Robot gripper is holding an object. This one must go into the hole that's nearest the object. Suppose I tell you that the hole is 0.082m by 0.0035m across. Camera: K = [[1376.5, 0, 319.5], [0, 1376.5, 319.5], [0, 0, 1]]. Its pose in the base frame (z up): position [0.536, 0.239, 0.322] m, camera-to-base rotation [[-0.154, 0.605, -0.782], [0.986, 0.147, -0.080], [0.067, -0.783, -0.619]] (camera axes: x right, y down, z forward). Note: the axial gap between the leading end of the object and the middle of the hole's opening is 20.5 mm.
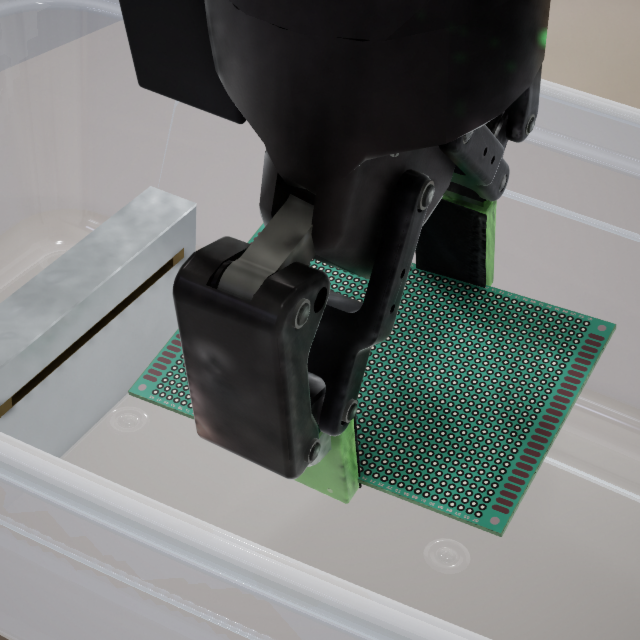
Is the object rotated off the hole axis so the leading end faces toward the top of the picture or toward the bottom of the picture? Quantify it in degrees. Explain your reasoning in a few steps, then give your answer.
Leading end at (200, 302)
50 mm back along its center line: (340, 349)
If it were straight, that would be at (342, 359)
The difference has a component of 8.0 px toward the top of the picture
At about 3.36 px/mm, that's 8.0 / 3.36 = 2.4 mm
Its back end leans asin(2.4 / 50) = 3° that way, so its leading end points toward the bottom of the picture
Final answer: 3° down
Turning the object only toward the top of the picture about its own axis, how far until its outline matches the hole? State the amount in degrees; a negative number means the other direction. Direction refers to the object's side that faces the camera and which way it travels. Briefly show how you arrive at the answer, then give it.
Across its leading end, its midline runs from (128, 392) to (266, 220)
Matched to the hole, that would run from (123, 370) to (269, 242)
So it's rolled about 13° toward the bottom of the picture
Final answer: +13
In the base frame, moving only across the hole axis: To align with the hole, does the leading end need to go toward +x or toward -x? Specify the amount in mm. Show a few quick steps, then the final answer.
Move toward the bottom of the picture ≈ 19.1 mm, along [0.65, -0.24, -0.72]
Move away from the viewer ≈ -17.1 mm, along [-0.68, 0.25, -0.69]
x: 19.1 × 0.65 + -17.1 × -0.68 = 24.0 mm
Final answer: 24.0 mm +x
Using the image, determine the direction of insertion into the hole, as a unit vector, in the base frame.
[-0.34, -0.94, 0.00]
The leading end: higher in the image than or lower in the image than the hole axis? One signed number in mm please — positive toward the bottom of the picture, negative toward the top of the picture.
-19.1
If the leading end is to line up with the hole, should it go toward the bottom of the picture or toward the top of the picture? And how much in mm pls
19.1 mm down
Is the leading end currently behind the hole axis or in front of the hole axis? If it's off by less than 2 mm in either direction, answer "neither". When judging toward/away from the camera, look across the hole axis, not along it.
behind
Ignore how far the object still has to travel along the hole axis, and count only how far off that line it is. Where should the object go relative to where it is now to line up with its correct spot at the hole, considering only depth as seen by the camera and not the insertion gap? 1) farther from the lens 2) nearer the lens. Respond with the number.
2
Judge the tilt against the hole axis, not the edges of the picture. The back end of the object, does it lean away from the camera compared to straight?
No
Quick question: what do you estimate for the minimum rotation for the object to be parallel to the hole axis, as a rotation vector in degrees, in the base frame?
[-5, 2, 2]
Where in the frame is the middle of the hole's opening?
(98, 326)
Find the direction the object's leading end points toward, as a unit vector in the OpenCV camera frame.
[-0.86, -0.29, 0.42]
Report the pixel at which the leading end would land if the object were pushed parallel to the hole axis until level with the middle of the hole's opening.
(146, 280)
